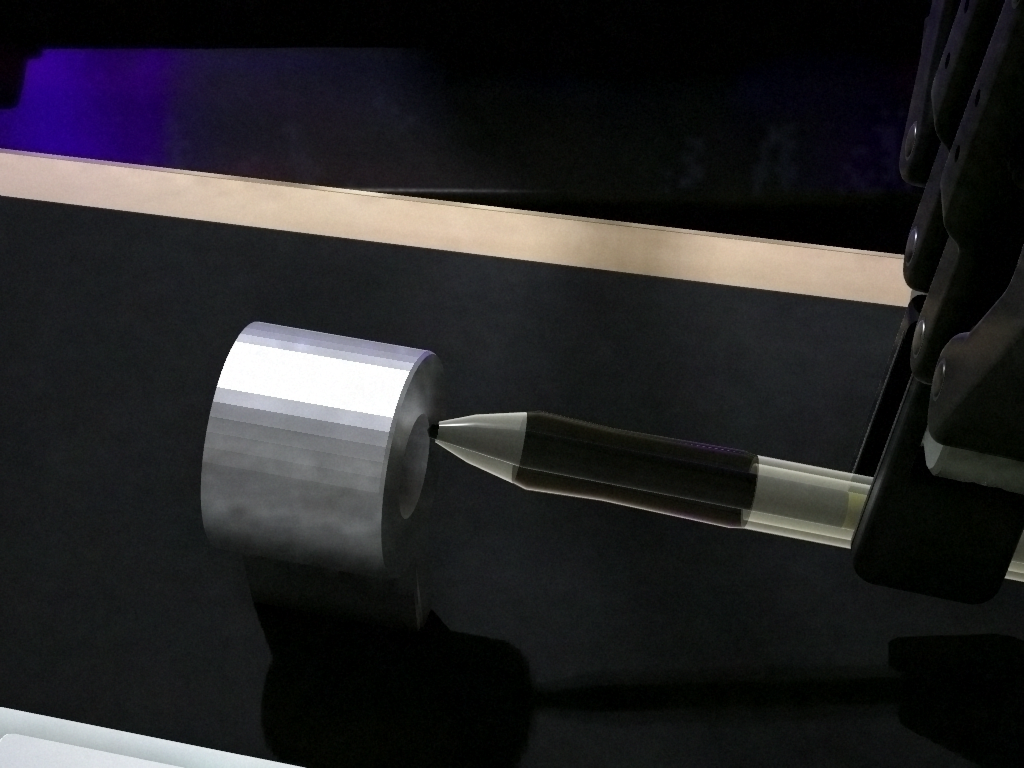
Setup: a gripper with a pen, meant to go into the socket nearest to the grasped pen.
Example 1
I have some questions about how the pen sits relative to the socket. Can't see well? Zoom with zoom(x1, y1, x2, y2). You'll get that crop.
zoom(340, 310, 710, 680)
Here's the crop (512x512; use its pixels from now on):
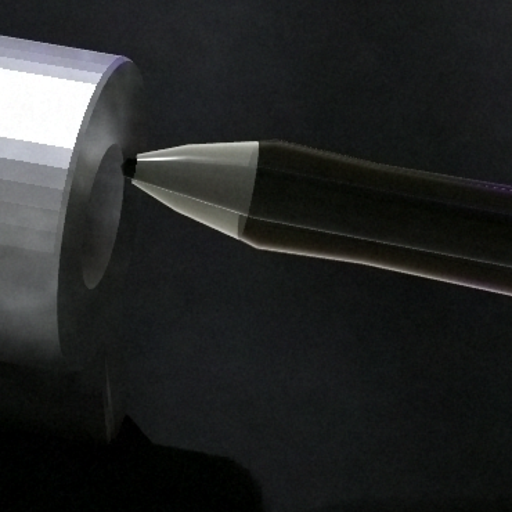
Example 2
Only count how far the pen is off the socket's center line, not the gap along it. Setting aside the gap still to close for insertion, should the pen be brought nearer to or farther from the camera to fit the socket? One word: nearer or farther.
nearer
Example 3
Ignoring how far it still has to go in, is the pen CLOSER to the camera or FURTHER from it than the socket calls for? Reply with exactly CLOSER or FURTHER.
FURTHER
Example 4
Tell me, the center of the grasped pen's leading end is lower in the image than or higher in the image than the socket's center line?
higher
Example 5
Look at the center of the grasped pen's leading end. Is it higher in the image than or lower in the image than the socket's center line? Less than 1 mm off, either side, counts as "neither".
higher
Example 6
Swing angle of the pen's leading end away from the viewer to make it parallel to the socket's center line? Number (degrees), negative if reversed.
17
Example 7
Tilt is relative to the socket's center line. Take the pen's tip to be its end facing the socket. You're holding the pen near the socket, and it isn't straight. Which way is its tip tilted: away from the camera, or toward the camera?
toward
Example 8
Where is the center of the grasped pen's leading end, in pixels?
(120, 166)
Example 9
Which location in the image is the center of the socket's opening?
(103, 216)
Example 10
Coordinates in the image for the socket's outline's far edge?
(119, 218)
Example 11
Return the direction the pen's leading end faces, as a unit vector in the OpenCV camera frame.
[-0.98, -0.19, -0.09]
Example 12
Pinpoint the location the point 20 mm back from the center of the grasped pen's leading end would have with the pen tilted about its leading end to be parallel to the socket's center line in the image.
(307, 199)
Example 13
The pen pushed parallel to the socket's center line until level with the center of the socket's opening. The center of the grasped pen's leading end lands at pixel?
(117, 166)
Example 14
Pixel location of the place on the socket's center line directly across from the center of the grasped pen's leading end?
(105, 216)
